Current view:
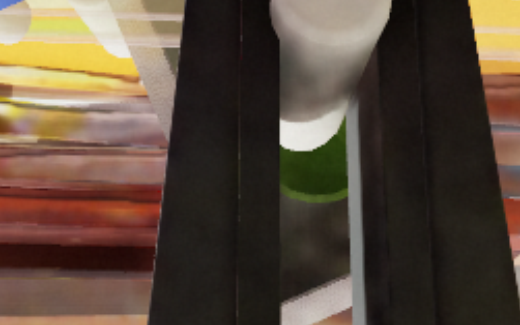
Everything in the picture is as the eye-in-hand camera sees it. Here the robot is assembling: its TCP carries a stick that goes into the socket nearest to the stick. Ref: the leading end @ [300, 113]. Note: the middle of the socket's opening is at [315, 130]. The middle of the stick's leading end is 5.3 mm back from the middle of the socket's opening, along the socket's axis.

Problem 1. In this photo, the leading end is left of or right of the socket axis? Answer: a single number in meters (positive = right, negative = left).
-0.0021
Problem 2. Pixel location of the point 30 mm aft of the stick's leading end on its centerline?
[327, 15]
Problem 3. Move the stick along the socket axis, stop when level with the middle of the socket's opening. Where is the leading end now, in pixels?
[296, 126]
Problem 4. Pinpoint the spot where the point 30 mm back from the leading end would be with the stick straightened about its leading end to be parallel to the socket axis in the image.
[328, 14]
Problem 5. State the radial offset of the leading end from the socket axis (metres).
0.0021 m
